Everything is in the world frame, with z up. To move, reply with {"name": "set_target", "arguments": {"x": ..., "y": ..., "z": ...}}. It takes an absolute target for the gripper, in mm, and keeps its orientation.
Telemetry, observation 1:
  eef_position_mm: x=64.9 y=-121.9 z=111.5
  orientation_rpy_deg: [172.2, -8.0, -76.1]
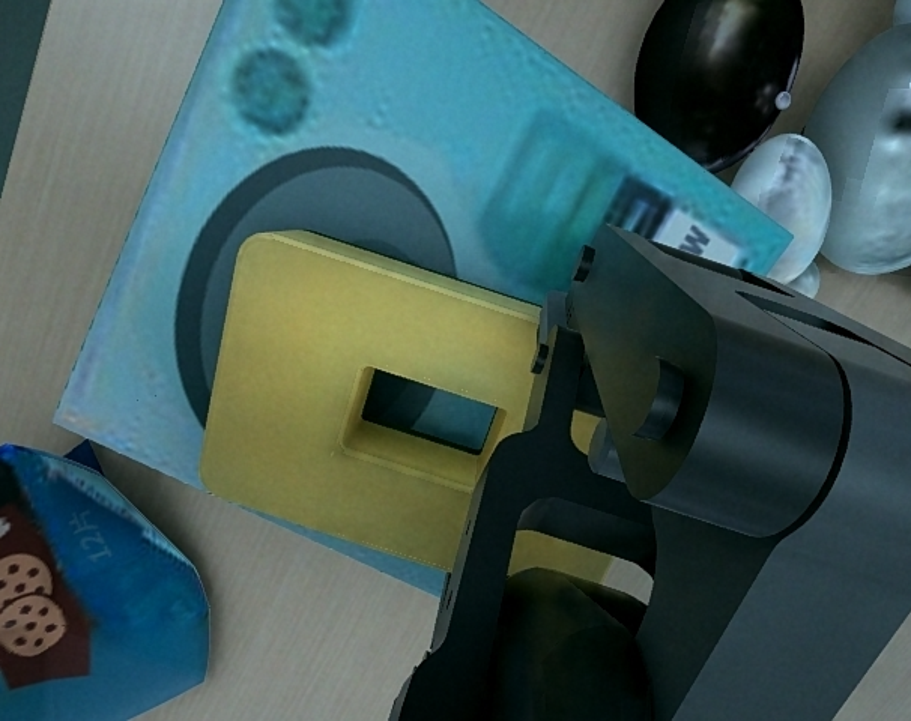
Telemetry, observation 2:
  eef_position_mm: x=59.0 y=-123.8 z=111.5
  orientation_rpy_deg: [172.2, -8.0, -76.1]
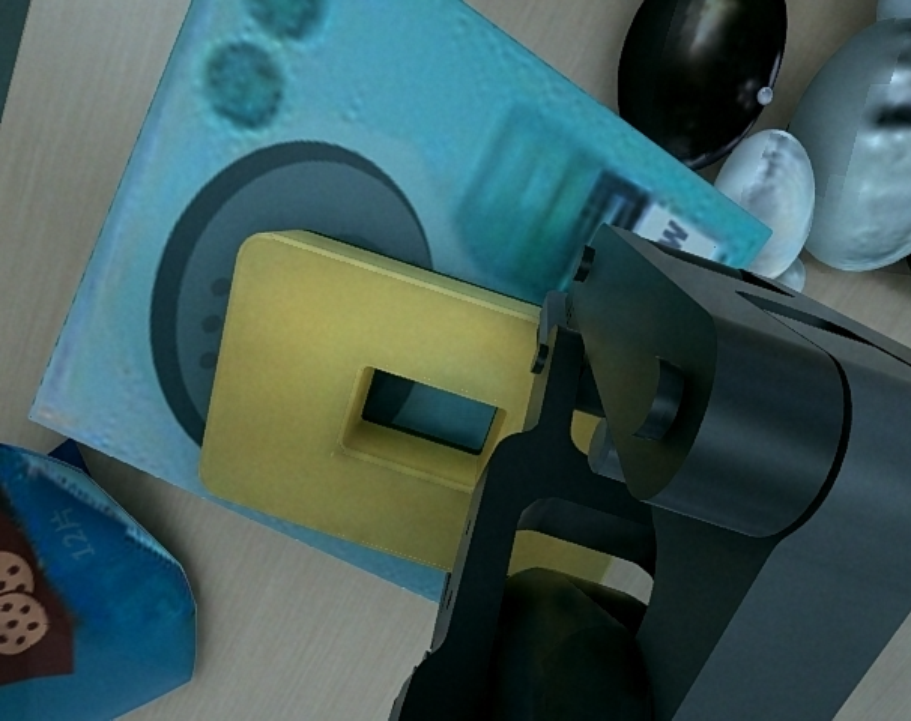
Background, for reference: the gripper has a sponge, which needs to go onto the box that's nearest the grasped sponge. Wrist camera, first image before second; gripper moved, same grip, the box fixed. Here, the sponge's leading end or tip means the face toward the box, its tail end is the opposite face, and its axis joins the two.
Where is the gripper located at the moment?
x=59.0 y=-123.8 z=111.5

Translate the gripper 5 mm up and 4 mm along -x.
{"name": "set_target", "arguments": {"x": 55.0, "y": -123.8, "z": 116.5}}
